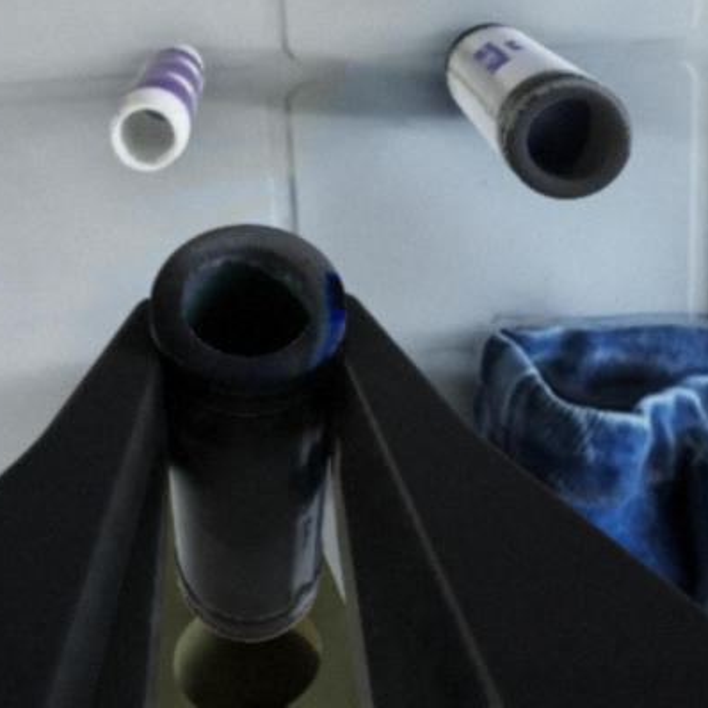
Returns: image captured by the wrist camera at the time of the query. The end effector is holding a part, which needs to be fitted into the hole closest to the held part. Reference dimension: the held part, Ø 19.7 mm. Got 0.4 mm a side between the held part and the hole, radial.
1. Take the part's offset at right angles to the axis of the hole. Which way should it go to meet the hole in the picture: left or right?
Left
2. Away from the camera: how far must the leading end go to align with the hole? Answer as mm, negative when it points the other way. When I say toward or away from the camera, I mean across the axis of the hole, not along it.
-0.3
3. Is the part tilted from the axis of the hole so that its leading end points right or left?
Left
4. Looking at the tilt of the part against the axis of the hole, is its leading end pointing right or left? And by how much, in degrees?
Left, 3°
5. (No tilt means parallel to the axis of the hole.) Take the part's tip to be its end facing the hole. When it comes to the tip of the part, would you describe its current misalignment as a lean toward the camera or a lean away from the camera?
Away
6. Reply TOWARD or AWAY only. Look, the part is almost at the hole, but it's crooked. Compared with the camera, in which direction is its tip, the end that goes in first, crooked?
AWAY
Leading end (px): [249, 561]
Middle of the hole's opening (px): [247, 652]
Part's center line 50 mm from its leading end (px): [247, 339]
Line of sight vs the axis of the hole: 47°
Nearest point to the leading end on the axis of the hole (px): [236, 564]
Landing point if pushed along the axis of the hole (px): [259, 649]
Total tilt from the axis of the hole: 28°
